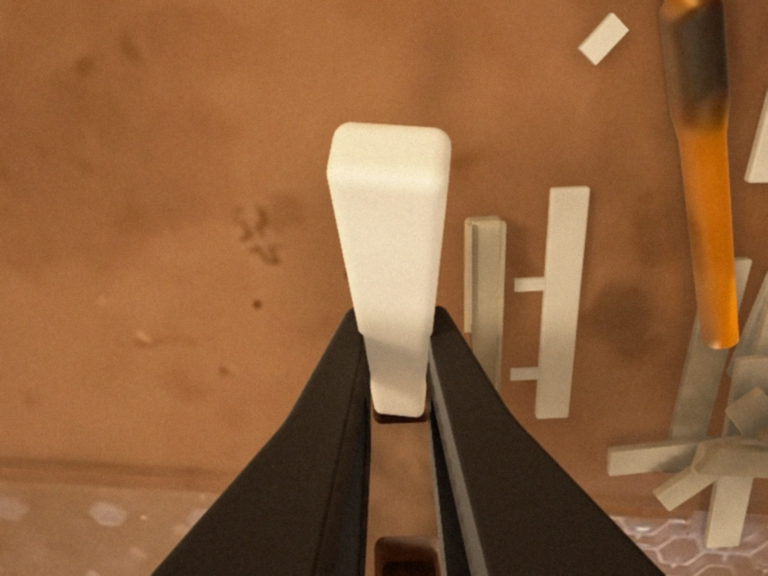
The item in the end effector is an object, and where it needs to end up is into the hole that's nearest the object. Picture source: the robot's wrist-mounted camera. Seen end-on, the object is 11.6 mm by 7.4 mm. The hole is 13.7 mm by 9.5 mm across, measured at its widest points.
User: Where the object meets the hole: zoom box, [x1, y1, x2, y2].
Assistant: [290, 260, 490, 460]
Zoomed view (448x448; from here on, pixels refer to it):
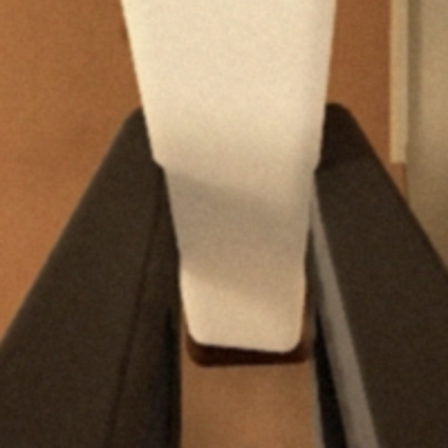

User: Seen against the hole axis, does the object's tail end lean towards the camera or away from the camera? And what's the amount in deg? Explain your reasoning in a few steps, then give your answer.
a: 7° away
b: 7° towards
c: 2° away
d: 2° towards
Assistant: If it were straight, the object would be seen about 22° from end-on
It's seen about 15° from end-on
Its tail end leans 22 - 15 = 7° towards the camera, so its leading end points away from the camera
=> b

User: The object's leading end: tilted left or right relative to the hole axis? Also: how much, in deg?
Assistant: 0°

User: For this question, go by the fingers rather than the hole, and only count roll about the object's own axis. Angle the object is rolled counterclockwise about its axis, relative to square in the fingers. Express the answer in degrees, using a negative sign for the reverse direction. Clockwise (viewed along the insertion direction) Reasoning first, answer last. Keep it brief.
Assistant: Across its leading end, its midline runs from (192, 311) to (300, 322)
Square in the fingers, that would run from (191, 318) to (301, 315)
So it's rolled about 7° clockwise
=> -7

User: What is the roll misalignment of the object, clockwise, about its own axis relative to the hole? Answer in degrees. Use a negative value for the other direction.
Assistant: +8

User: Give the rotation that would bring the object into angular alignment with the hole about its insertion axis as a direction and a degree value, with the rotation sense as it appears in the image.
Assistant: anticlockwise 8 deg
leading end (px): (246, 316)
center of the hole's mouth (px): (250, 322)
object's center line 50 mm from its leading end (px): (238, 134)
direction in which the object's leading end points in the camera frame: [0.04, 0.43, 0.90]
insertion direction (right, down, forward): [0.05, 0.55, 0.84]
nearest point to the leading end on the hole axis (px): (250, 319)
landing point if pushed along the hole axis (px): (246, 319)
